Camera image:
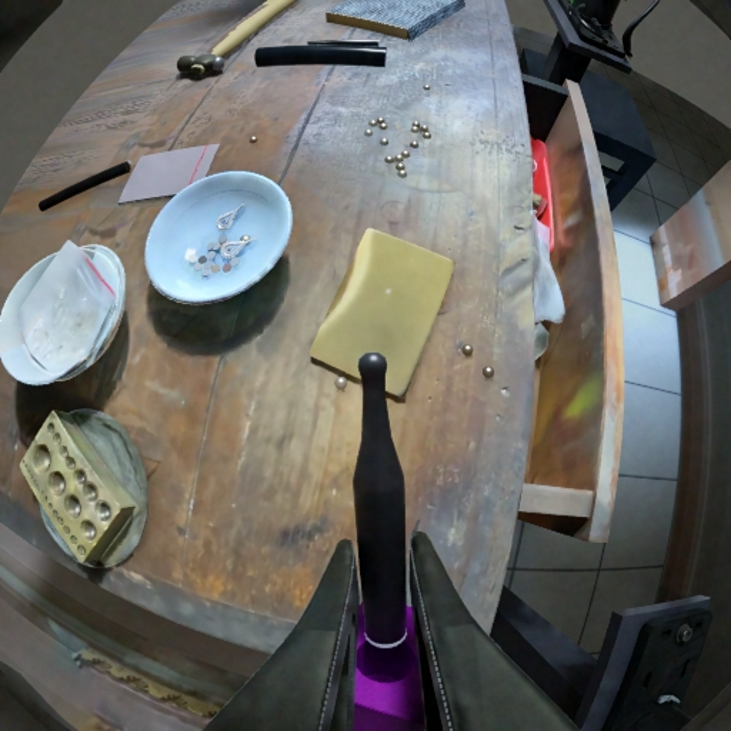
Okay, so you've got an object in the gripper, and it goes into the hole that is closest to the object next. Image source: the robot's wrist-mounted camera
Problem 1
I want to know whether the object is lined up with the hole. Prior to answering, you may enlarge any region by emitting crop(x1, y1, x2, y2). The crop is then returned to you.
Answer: crop(280, 510, 500, 730)
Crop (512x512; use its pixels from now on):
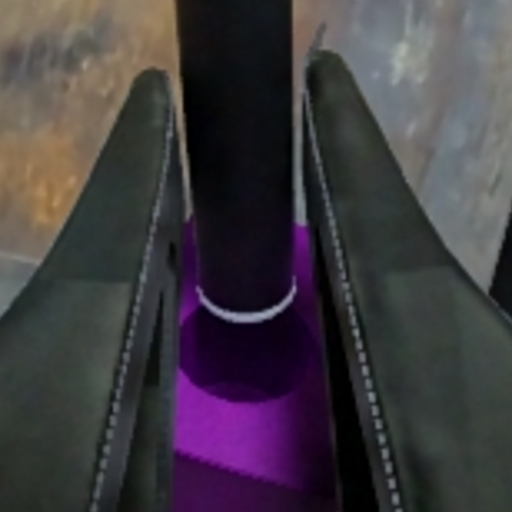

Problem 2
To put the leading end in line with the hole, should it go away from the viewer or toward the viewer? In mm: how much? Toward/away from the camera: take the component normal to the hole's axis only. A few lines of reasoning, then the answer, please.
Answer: Leading end at [247, 296], hole at [245, 347]
Gap along the axis ≈ 4.7 mm
Pushed straight in, it lands at [244, 313]
Its miss has a component of 32.9 px away from the viewer
Scale that way ≈ 5.63 px/mm
Offset = 32.9 / 5.63 = 5.8 mm
Answer: 5.8 mm toward

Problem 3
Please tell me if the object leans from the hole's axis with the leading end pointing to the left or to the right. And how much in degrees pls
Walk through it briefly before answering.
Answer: Leading end at [247, 296]
30 mm back along its center line: [240, 137]
If it were straight, that would be at [269, 152]
The difference has a component of 32.2 px to the left
At about 8.61 px/mm, that's 32.2 / 8.61 = 3.7 mm
Its back end leans asin(3.7 / 30) = 7° that way, so its leading end points to the right
Answer: 7° right

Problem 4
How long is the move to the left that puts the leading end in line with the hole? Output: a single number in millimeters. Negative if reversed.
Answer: -1.0

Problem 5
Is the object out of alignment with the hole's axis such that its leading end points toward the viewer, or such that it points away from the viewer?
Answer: Toward

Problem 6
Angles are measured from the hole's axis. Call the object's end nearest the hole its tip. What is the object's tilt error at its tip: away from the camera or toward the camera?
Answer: The tip is off by 5° toward the camera.
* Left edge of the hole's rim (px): [175, 336]
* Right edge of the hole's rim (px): [316, 355]
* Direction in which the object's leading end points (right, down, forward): [0.06, 0.99, 0.14]
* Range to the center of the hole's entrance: 13.0 cm
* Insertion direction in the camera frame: [-0.05, 0.97, 0.24]
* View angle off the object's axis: 40°
